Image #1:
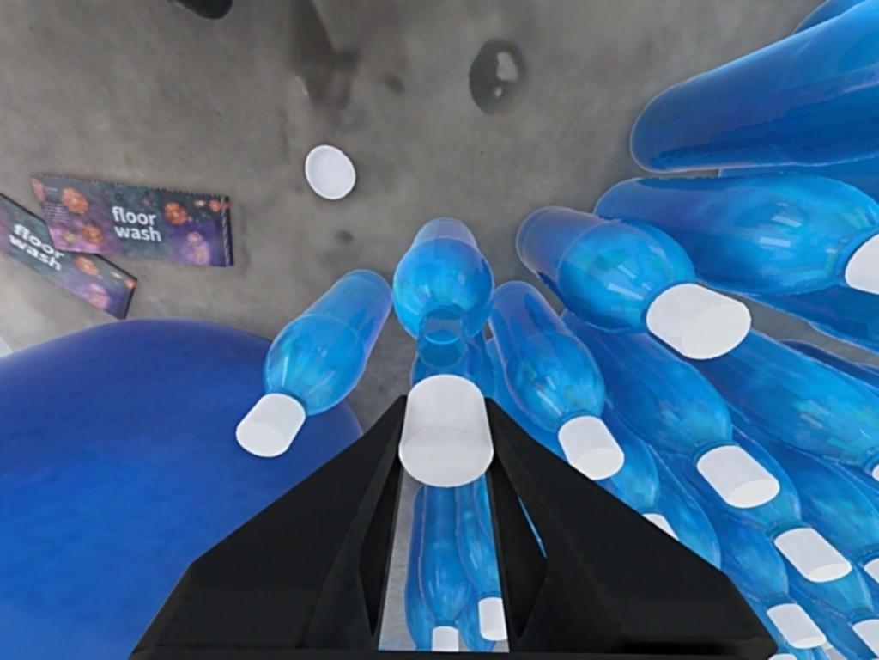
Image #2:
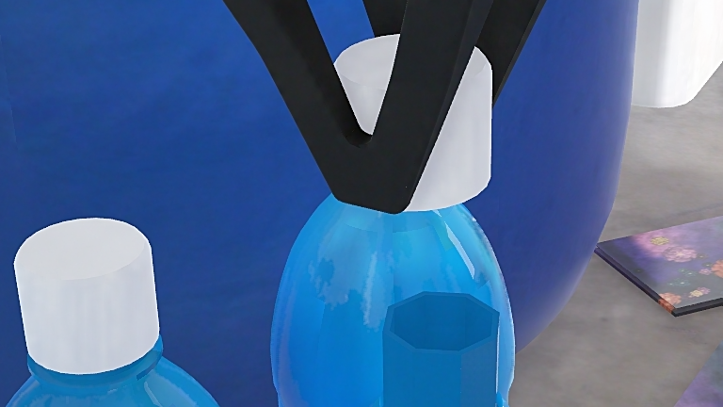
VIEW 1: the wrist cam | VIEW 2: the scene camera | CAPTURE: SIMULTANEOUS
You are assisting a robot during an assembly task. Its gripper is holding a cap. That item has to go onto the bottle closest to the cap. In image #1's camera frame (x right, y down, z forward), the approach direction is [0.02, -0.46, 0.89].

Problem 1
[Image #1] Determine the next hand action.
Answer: Shift the cap 2.0 mm left and 5.6 mm closer to the camera. Then slide it straight on.
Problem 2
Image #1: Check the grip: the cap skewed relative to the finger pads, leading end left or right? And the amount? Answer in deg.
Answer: 0°
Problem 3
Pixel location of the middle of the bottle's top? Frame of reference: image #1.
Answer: (441, 349)
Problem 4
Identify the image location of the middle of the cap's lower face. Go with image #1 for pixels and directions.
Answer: (445, 406)
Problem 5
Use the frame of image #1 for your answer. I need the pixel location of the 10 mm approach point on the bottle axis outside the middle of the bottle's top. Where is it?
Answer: (441, 360)
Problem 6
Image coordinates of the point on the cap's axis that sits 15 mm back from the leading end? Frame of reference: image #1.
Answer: (445, 436)
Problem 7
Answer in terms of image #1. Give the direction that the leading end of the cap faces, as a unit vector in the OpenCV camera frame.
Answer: [0.01, -0.46, 0.89]
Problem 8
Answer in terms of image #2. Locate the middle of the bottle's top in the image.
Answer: (441, 321)
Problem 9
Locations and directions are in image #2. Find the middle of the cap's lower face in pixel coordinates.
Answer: (412, 174)
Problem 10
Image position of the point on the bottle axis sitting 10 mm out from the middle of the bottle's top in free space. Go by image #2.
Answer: (441, 280)
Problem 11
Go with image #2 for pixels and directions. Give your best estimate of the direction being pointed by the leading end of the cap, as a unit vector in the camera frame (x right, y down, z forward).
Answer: [0.03, 0.88, 0.47]
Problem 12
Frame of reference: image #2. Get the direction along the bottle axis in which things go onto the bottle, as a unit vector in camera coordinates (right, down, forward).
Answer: [0.02, 0.89, 0.46]
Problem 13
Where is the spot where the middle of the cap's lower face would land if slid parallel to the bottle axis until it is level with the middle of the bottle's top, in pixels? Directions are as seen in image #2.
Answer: (413, 320)
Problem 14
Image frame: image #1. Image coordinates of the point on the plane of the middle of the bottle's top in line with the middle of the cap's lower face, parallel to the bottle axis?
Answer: (445, 359)
